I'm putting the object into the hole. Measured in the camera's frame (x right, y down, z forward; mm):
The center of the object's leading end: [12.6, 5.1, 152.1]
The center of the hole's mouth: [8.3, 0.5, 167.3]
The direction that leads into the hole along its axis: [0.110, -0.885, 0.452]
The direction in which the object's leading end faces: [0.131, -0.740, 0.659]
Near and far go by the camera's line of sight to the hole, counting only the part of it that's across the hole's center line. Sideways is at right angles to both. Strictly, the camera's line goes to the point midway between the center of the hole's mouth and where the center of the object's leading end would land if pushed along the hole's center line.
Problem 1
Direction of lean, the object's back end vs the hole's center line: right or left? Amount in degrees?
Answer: left, 1 degree
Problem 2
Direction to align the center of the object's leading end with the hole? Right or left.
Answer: left
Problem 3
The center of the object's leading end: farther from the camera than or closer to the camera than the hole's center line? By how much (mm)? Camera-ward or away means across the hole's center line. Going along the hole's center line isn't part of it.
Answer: closer, 11.3 mm
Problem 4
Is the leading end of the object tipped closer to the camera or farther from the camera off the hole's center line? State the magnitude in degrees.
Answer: farther, 15 degrees
